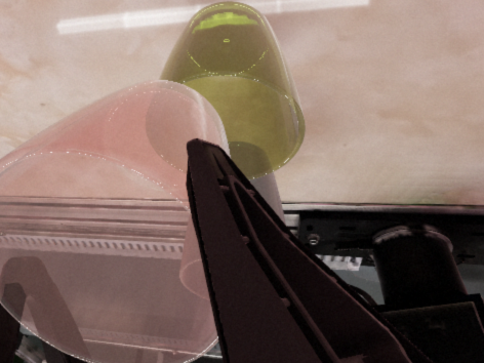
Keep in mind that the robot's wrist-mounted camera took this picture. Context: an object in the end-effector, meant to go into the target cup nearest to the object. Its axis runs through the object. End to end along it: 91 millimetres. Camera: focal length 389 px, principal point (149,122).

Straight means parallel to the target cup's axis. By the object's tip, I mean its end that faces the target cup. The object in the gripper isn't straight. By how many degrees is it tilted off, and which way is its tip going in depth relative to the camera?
20°, tip away from the camera
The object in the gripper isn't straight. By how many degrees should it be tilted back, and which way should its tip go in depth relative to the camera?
20°, tip toward the camera
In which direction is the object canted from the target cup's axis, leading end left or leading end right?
Right
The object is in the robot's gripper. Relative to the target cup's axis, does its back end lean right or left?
Left
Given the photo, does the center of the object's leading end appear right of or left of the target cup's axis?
Left
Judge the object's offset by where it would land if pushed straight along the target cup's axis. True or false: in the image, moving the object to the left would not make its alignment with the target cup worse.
False
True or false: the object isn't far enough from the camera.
True
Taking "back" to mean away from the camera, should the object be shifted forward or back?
back
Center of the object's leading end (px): (163,138)
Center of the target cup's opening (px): (221,134)
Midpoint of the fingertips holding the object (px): (98,215)
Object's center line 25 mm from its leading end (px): (149,162)
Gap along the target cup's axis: 16 mm
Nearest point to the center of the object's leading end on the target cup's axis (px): (220,158)
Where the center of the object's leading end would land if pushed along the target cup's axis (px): (167,115)
